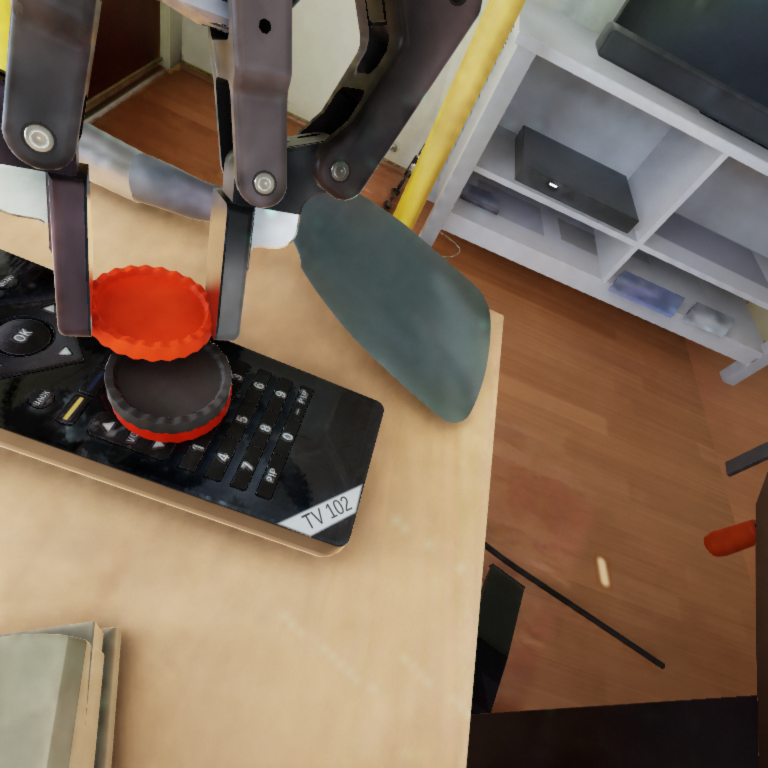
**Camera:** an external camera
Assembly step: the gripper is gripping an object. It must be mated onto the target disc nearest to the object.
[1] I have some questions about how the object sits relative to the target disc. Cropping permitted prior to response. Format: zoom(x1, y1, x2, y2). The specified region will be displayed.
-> zoom(40, 200, 300, 460)
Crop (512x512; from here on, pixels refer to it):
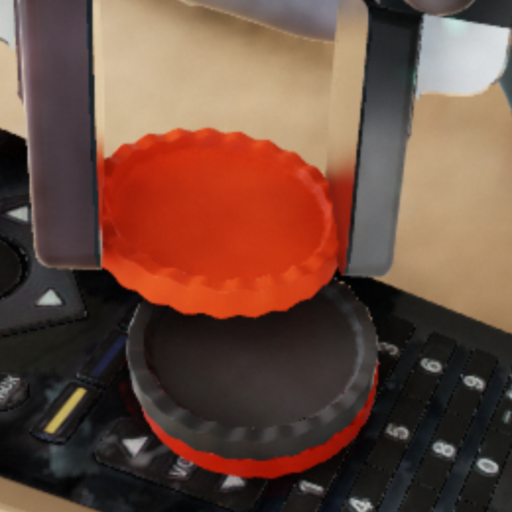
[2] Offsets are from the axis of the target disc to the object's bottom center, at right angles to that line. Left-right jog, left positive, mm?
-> -4.5 mm
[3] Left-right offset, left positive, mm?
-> 4.5 mm
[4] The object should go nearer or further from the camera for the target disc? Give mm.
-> Nearer, 15.1 mm.
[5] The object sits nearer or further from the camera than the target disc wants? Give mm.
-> Further, 15.1 mm.
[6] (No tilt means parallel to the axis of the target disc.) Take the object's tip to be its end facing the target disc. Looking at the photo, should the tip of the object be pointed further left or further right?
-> It should be pointed further right.
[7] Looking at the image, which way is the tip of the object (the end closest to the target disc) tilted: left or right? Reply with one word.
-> left
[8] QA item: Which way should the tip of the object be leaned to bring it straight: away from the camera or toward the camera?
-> The tip should be leaned 5° away from the camera.
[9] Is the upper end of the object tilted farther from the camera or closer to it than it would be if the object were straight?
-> farther
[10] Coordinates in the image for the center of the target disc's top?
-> [258, 339]
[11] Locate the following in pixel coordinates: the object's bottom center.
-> [221, 235]
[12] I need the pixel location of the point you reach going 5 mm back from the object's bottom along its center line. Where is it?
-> [223, 210]
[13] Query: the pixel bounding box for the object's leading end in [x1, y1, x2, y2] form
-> [88, 158, 341, 320]
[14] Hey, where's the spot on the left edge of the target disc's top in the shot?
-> [124, 340]
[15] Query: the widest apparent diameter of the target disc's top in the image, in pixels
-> 253 px
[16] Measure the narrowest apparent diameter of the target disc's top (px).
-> 189 px
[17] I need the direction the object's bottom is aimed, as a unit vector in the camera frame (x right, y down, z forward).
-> [-0.38, 0.62, 0.68]
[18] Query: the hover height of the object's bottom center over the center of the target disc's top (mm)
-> 4.9 mm
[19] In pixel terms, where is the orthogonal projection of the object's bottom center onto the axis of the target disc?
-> [258, 319]
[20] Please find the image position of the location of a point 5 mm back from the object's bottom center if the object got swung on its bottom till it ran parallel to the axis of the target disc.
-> [220, 212]
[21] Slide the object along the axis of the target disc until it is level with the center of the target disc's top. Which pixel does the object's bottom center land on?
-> [222, 256]
